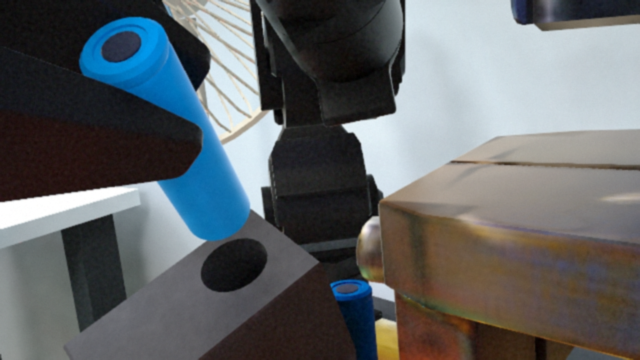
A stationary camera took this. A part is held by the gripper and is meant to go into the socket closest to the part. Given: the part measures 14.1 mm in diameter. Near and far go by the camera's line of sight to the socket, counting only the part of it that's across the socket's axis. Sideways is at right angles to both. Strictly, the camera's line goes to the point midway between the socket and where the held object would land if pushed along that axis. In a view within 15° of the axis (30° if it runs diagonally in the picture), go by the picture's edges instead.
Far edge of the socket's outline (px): (223, 243)
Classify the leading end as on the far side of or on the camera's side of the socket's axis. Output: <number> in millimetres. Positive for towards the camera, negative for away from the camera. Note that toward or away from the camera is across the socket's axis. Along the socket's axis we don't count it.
-1.3
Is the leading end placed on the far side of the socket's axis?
Yes
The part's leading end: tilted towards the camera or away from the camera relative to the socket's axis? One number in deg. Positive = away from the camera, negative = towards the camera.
+14.7
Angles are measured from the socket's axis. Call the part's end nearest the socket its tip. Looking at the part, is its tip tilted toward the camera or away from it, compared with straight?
away
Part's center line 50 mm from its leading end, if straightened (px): (113, 4)
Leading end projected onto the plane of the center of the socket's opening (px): (240, 256)
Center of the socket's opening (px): (233, 264)
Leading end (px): (219, 213)
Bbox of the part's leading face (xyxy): [187, 186, 251, 242]
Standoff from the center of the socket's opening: 13.7 mm
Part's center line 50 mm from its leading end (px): (120, 44)
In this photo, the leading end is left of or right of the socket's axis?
Right
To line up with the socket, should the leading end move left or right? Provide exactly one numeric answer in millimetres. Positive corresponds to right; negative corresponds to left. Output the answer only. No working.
-2.2
